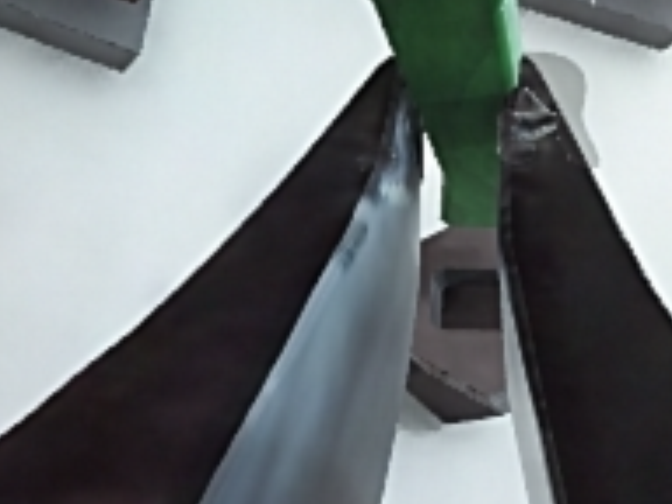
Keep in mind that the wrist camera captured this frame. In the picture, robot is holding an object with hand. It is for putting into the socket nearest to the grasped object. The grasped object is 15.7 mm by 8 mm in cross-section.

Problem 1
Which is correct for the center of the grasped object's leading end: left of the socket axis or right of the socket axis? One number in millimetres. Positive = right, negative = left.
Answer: +4
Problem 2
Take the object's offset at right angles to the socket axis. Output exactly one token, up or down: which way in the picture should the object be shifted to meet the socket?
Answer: down
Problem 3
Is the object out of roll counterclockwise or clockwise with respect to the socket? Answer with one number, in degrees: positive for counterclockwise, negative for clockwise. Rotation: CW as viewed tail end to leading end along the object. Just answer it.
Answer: -1.0
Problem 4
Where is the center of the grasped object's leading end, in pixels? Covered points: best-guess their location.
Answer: (502, 200)
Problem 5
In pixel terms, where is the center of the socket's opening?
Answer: (488, 299)
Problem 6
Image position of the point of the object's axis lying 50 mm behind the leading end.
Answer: (462, 54)
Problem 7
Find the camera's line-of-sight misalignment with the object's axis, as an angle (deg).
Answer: 15.7 degrees
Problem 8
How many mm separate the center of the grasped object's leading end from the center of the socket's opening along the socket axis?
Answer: Can't tell exactly from nearly end-on: roughly 17 to 36 mm. A side view would help.
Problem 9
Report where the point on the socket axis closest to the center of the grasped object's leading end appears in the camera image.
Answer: (467, 252)
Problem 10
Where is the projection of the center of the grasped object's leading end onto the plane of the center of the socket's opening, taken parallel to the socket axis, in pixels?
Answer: (517, 256)
